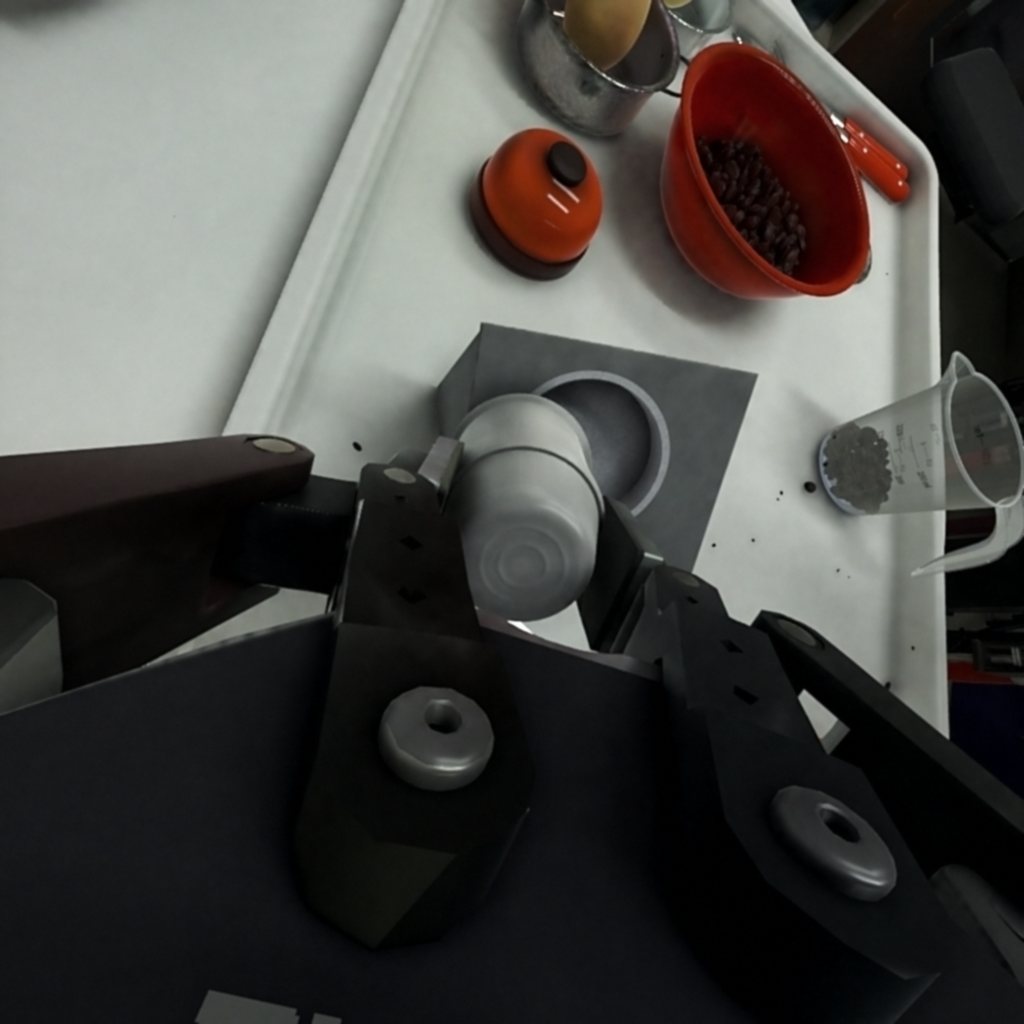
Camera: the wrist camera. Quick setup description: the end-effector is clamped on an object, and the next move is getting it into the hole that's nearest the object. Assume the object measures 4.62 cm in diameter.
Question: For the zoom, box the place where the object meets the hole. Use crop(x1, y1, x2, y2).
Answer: crop(300, 290, 720, 710)
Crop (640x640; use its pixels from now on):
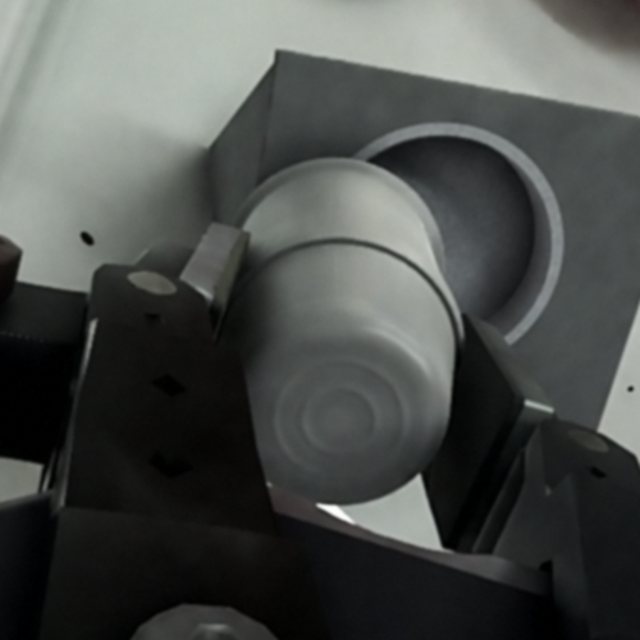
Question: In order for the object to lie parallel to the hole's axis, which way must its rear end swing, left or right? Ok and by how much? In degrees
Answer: 0.5° right
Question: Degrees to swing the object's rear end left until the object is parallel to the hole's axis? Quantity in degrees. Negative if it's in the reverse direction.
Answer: -0.5
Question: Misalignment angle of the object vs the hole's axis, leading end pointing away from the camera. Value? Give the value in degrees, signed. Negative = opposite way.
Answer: -0.2
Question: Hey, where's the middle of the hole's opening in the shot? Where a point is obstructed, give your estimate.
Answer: (434, 255)
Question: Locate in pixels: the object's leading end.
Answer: (333, 267)
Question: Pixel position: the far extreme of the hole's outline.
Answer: (463, 358)
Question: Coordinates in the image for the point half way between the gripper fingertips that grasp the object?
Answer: (336, 321)
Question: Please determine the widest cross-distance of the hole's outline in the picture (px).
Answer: 237
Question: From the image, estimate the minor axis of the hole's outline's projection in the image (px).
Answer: 223
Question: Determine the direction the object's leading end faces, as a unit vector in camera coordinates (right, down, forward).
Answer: [0.00, -0.36, 0.93]
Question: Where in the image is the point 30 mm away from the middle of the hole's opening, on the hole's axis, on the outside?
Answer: (457, 296)
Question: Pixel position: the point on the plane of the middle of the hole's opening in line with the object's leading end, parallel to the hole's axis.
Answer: (333, 261)
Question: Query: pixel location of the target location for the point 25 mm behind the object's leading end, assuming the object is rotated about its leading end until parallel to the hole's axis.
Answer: (335, 304)
